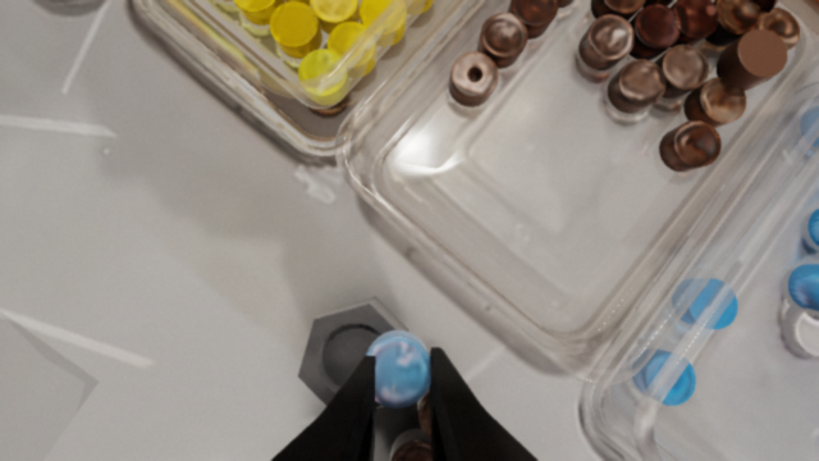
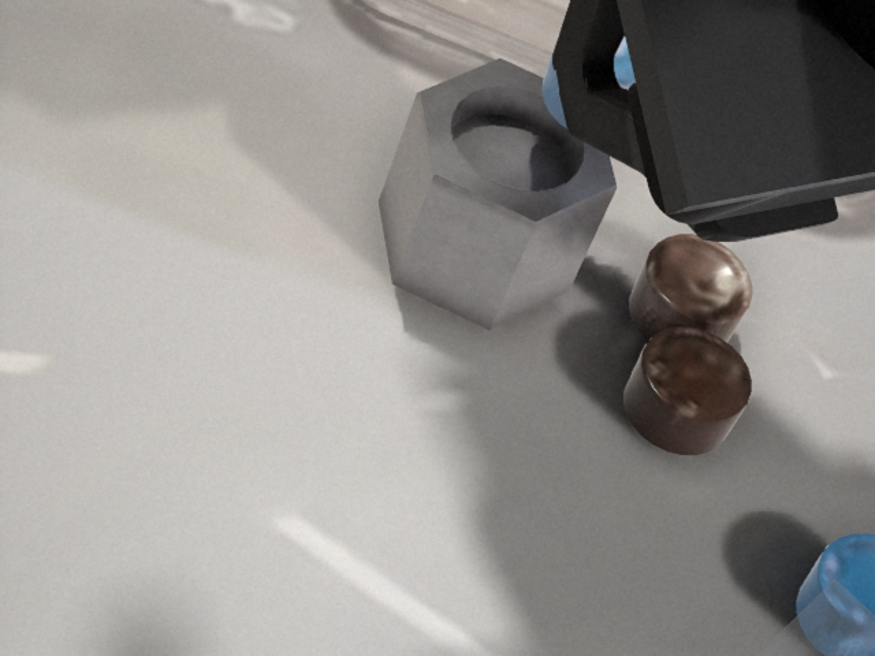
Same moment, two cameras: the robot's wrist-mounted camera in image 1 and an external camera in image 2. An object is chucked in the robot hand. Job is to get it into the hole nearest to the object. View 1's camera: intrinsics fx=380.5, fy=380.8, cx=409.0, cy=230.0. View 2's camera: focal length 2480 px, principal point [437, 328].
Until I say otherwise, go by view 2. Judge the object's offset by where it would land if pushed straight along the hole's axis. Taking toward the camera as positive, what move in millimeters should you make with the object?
9.8 mm
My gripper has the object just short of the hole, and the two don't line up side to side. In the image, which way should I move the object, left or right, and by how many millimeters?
Left, 9.7 mm
